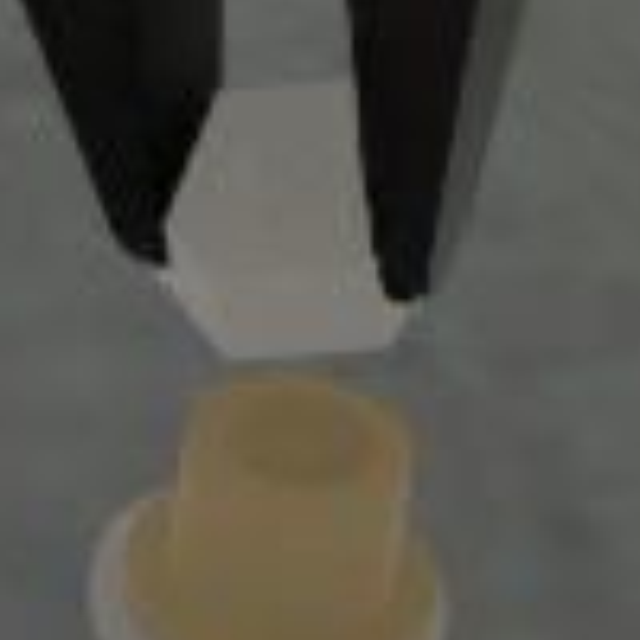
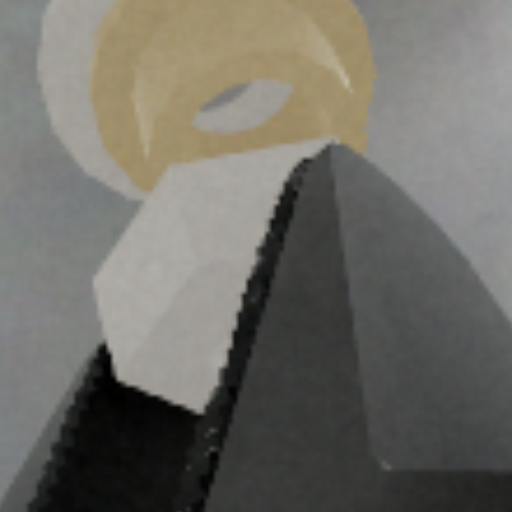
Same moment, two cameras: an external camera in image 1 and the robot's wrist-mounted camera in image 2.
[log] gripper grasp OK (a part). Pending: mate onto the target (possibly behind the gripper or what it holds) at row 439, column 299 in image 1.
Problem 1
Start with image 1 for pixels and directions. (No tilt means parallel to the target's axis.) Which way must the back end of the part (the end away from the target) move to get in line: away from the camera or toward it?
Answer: Away from the camera
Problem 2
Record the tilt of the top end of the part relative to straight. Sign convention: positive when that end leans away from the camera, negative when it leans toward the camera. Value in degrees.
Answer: -14.1°
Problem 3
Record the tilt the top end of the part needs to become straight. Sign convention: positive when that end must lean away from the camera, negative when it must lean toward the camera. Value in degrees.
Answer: 14.1°
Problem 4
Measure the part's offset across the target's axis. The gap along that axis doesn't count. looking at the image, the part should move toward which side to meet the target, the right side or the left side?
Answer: the right side
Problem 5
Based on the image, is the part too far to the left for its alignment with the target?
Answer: Yes
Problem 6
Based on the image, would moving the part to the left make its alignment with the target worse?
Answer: Yes
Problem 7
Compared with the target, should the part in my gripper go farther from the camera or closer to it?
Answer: It should go closer to the camera.
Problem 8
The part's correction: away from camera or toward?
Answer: Toward the camera.
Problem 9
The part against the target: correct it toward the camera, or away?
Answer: toward the camera
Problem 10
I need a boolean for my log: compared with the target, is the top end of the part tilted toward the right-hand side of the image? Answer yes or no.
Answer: no
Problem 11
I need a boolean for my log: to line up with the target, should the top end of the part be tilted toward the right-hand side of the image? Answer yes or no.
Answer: yes
